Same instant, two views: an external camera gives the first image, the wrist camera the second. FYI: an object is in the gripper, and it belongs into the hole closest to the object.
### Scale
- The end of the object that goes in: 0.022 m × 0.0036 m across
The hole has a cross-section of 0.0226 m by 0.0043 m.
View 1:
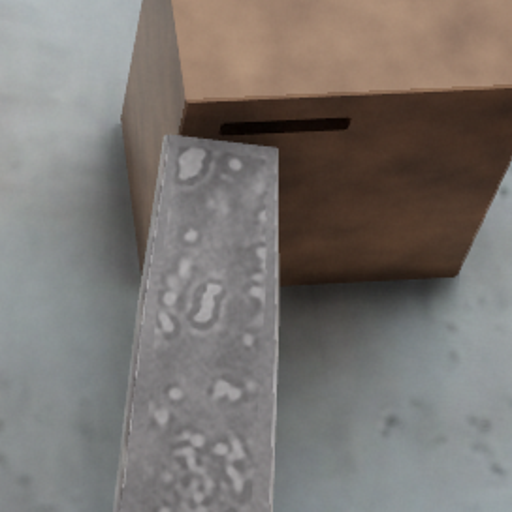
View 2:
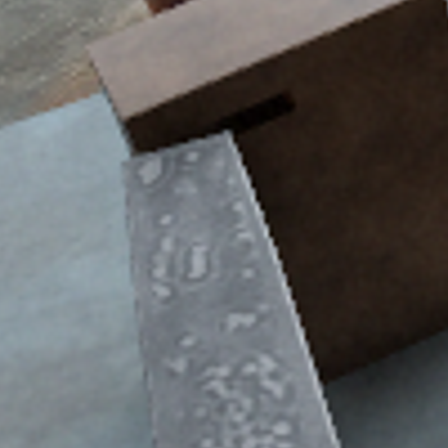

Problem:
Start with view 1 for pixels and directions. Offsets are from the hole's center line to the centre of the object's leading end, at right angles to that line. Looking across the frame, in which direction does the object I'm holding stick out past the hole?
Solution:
To the left.

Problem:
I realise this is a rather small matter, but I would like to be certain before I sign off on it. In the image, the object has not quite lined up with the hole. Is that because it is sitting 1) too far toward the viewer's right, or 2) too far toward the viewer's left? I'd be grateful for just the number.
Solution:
2

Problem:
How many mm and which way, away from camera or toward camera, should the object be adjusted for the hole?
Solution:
4 mm away from the camera.

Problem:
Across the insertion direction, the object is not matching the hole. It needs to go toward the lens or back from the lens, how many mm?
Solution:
Back from the lens, 4 mm.

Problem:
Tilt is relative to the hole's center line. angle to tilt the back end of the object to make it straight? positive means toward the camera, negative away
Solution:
+13°

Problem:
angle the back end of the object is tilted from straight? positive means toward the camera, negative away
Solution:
-13°

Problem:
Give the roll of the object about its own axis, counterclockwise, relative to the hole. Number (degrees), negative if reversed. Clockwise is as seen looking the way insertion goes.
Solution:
-4

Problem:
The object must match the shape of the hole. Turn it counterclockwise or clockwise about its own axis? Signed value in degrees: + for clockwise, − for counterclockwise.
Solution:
-4

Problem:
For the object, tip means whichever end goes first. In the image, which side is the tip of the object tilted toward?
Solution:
Right

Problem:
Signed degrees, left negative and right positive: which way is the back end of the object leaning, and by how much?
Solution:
-12°
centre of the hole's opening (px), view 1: (285, 126)
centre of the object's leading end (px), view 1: (221, 143)
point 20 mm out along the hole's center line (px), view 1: (302, 228)
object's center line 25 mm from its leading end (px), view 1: (210, 286)
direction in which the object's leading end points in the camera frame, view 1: [0.09, -0.96, 0.25]
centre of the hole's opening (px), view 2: (236, 124)
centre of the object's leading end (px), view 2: (177, 151)
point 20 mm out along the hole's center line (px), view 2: (267, 169)
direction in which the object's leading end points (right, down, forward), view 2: [-0.16, -0.69, 0.70]
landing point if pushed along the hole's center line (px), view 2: (173, 144)
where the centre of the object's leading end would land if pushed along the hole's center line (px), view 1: (218, 125)
